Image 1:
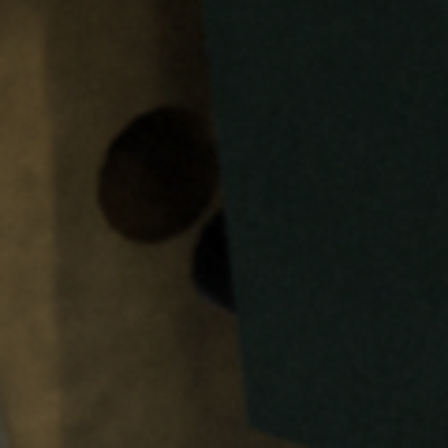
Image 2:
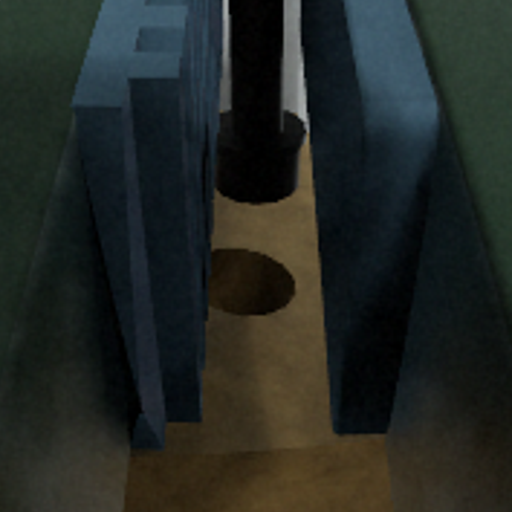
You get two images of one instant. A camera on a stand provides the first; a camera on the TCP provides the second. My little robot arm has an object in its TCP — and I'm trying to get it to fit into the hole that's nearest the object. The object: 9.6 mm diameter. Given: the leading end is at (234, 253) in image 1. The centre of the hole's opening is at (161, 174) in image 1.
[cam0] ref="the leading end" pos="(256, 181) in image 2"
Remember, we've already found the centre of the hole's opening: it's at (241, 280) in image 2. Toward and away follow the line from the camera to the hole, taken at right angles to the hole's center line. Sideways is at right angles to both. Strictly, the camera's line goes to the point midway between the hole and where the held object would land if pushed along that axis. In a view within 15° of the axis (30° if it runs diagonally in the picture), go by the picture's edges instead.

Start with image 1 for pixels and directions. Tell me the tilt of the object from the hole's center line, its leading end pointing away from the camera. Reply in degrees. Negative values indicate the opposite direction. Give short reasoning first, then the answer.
Leading end at (234, 253)
10 mm back along its center line: (326, 297)
If it were straight, that would be at (309, 302)
The difference has a component of 13.1 px away from the camera
At about 10.58 px/mm, that's 13.1 / 10.58 = 1.2 mm
Its rear end leans asin(1.2 / 10) = 7° that way, so its leading end points towards the camera
Final answer: -7

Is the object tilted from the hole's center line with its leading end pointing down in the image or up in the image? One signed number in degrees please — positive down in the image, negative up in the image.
5

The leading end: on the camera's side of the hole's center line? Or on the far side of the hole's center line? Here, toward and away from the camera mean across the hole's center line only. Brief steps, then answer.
Image 1: leading end at (234, 253), hole at (161, 174)
Image 2: leading end at (256, 181), hole at (241, 280)
Let g be the gap along the axis, d the offset away from image 1's camera, and s the offset downward in image 1
s ≈ 2.0 mm
In image 1 it looks 7.7 mm out along the axis: 0.61 g + 0.79 d - 0.01 s = 7.7
In image 2 it looks -0.3 mm across the axis (right is positive): -0.85 d + 0.52 s = -0.3
Solving: g = 10.6 mm, d = 1.6 mm
Final answer: far side

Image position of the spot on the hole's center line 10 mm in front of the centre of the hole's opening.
(231, 219)

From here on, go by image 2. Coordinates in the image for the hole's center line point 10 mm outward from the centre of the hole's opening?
(256, 199)

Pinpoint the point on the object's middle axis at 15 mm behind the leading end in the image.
(256, 40)

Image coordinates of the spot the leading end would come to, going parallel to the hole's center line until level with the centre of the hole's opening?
(241, 265)

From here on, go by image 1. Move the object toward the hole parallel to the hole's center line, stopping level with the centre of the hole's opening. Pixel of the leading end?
(160, 205)
